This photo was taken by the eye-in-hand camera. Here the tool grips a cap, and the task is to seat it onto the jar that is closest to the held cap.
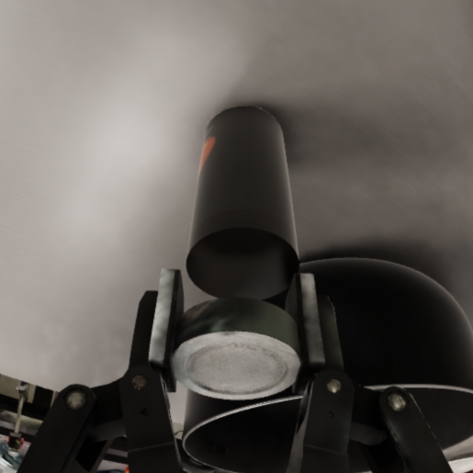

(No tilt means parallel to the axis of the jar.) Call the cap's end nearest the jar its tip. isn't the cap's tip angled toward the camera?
no
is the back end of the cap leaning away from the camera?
no
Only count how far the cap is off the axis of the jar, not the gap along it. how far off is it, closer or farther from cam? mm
farther, 4.1 mm
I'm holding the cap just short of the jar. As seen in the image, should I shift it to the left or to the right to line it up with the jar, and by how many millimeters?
To the right, 1.8 mm
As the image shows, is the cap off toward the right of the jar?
No
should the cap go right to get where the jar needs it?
yes
